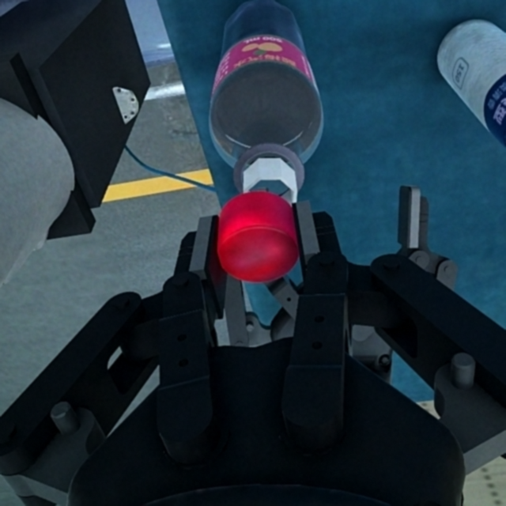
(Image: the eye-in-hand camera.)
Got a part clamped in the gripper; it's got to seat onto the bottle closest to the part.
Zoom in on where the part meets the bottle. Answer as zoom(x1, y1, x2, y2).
zoom(170, 120, 360, 310)
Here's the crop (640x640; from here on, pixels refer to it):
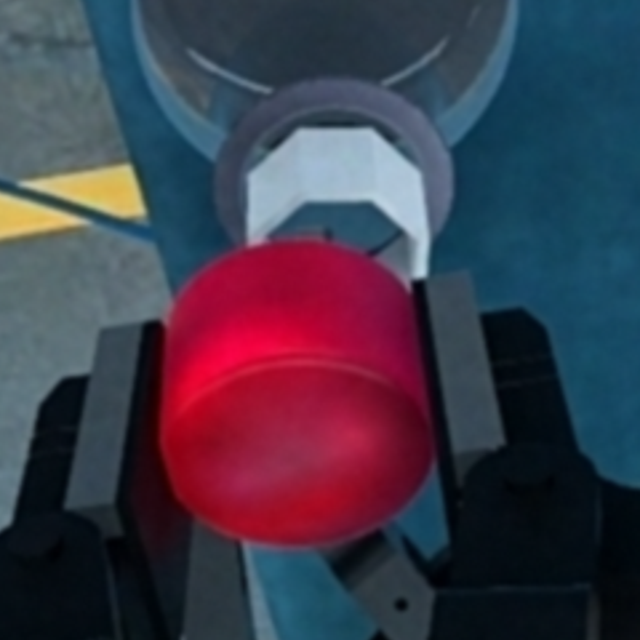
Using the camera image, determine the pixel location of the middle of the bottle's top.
x=337, y=269
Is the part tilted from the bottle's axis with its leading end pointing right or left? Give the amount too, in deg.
0 deg
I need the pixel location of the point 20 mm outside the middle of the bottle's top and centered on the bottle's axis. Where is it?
x=341, y=362
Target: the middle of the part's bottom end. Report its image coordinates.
x=295, y=345
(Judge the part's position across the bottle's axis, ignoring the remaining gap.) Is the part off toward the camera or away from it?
toward
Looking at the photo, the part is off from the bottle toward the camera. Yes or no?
Yes
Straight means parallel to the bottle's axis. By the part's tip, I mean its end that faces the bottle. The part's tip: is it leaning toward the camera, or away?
toward
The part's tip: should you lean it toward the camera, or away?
away
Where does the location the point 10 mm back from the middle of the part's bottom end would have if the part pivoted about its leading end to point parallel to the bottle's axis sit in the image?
x=295, y=398
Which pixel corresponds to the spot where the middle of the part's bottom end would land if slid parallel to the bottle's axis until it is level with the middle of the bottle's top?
x=293, y=237
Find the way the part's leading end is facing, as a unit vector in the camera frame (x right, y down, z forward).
[-0.01, -0.68, 0.73]
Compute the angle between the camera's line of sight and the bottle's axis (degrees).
33
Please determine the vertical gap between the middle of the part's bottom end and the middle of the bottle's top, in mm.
23.1
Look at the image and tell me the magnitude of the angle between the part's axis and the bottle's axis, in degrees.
4
